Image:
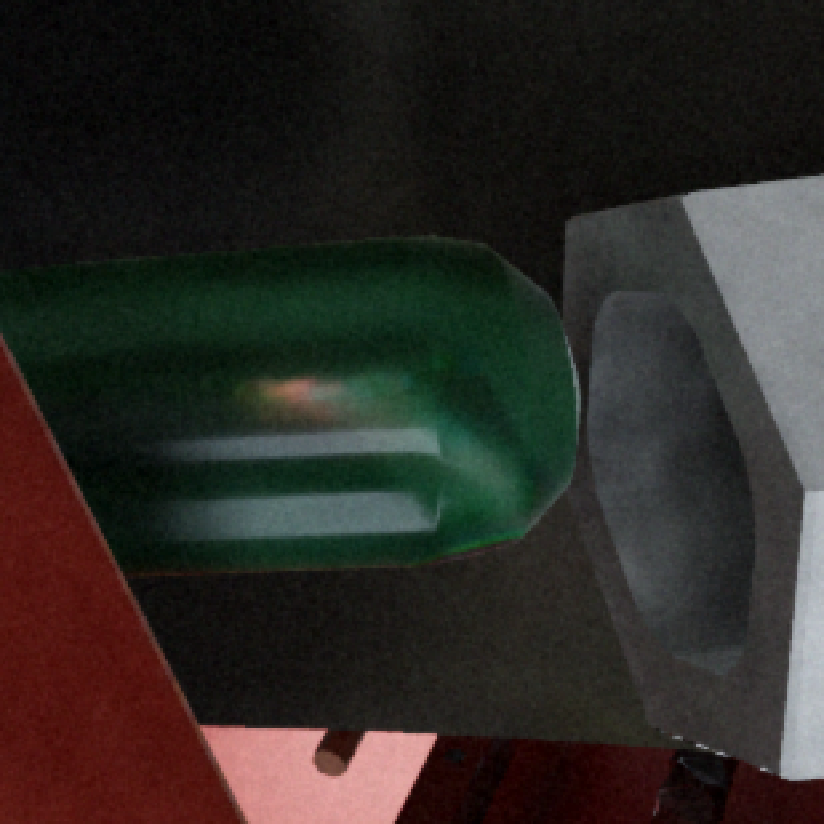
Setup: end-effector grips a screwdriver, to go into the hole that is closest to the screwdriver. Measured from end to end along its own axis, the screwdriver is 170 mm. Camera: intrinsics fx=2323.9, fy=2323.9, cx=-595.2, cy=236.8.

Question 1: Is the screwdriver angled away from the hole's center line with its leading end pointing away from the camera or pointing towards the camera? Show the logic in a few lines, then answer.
If it were straight, the screwdriver would be seen about 72° from end-on
It's seen about 77° from end-on
Its back end leans 77 - 72 = 5° away from the camera, so its leading end points towards the camera
=> Towards
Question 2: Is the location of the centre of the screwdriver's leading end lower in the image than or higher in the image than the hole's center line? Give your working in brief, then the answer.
Leading end at (570, 389), hole at (664, 477)
Gap along the axis ≈ 4.3 mm
Pushed straight in, it lands at (627, 382)
Its miss has a component of 99.0 px up in the image
Scale that way ≈ 13.08 px/mm
Offset = 99.0 / 13.08 = 7.6 mm
=> Higher
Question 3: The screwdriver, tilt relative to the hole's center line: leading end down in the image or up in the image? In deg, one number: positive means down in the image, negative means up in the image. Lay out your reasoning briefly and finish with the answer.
Leading end at (570, 389)
30 mm back along its center line: (171, 412)
If it were straight, that would be at (179, 436)
The difference has a component of 25.7 px up in the image
At about 12.42 px/mm, that's 25.7 / 12.42 = 2.1 mm
Its back end leans asin(2.1 / 30) = 4° that way, so its leading end points down in the image
=> 4
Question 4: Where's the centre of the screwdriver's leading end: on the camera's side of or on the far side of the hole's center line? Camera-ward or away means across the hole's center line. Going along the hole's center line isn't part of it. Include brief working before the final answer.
Leading end at (570, 389), hole at (664, 477)
Gap along the axis ≈ 4.3 mm
Pushed straight in, it lands at (627, 382)
Its miss has a component of 19.0 px away from the camera
Scale that way ≈ 4.83 px/mm
Offset = 19.0 / 4.83 = 3.9 mm
=> Far side
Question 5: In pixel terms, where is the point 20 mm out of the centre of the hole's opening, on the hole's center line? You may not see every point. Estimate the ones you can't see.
(392, 509)
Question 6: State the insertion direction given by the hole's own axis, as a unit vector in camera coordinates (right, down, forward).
[0.98, -0.13, -0.13]
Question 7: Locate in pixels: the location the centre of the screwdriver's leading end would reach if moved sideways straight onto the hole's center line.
(606, 484)
